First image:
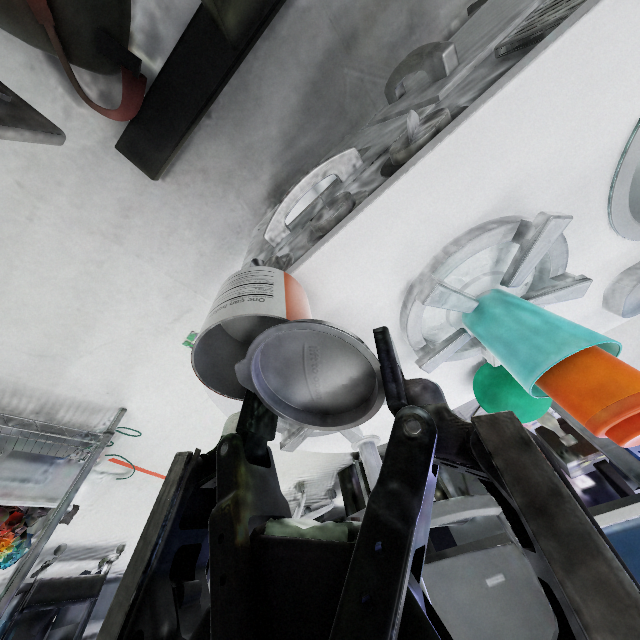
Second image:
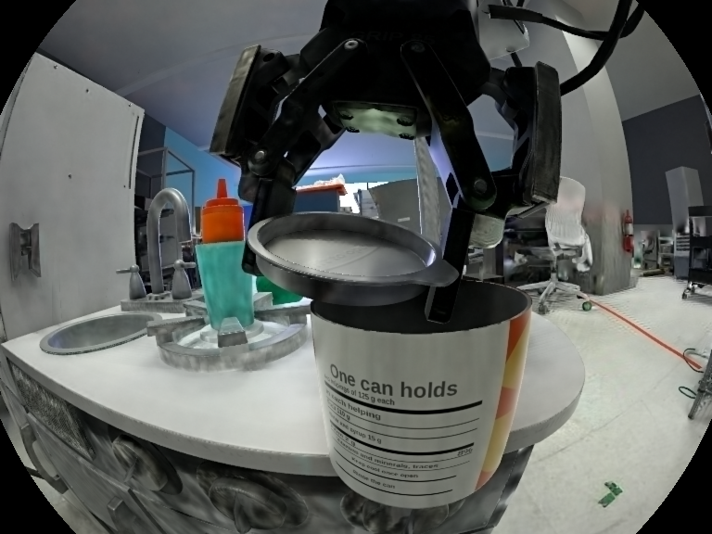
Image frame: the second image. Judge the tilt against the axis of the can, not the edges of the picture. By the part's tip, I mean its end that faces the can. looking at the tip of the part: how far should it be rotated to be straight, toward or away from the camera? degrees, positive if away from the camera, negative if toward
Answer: -18°

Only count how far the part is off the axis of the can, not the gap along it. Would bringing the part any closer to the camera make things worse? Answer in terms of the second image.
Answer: No

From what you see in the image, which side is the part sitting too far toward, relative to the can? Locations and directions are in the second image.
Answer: The left

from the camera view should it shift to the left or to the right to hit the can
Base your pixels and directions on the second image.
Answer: to the right

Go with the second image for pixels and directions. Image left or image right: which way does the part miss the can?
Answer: Image left

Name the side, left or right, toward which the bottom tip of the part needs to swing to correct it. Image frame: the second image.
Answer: right
